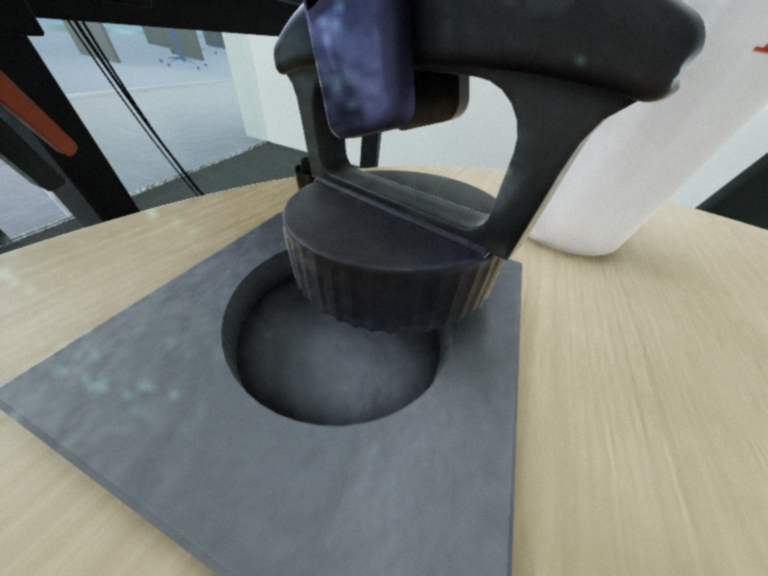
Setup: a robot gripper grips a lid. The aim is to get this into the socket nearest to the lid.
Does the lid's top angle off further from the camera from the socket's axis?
yes
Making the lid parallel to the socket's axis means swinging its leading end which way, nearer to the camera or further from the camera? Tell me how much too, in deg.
4.7° further
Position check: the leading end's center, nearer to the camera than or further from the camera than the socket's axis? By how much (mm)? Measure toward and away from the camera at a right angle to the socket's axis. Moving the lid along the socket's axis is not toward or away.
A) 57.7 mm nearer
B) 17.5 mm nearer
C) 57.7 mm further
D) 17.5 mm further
D
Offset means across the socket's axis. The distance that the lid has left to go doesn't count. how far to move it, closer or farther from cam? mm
closer, 17.5 mm
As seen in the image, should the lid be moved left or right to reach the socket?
Left
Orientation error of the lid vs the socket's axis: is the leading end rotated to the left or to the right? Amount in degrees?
6.1° right
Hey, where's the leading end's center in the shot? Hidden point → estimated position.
[393, 259]
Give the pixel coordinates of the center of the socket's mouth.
[345, 304]
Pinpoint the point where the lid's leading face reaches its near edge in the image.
[390, 335]
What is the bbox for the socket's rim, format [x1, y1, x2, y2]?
[221, 239, 451, 424]
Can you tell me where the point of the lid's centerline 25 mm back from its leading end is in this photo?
[397, 189]
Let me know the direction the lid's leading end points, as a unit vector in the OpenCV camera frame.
[-0.03, 0.74, 0.67]
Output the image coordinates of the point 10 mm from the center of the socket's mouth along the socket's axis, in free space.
[346, 284]
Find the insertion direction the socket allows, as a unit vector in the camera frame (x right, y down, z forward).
[-0.13, 0.68, 0.72]
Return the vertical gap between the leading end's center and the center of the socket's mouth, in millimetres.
7.7
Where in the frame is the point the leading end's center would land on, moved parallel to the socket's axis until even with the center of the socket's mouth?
[389, 274]
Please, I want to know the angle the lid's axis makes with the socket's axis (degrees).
7.7
